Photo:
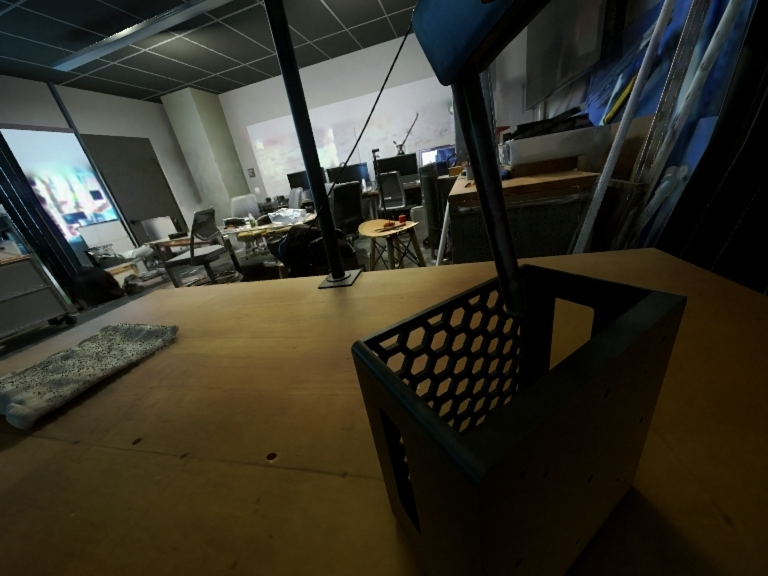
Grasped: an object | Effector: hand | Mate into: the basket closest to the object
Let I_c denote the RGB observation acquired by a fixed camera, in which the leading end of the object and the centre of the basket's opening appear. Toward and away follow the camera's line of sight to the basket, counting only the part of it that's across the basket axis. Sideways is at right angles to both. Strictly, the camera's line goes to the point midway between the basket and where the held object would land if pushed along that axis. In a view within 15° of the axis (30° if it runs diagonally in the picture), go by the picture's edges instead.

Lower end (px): [517, 311]
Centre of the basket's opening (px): [507, 316]
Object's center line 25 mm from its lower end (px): [506, 265]
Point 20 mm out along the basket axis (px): [508, 277]
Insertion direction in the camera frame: [0.16, 0.91, 0.39]
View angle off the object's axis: 52°
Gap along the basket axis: 2.4 mm
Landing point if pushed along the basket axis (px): [516, 315]
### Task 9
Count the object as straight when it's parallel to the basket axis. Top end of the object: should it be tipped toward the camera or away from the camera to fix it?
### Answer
away
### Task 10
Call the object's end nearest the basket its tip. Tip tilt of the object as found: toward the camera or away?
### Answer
As found, the tip is tilted 10° away from the camera.
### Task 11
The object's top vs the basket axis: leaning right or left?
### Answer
Left
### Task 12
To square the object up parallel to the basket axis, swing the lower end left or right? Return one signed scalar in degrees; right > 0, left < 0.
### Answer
-10
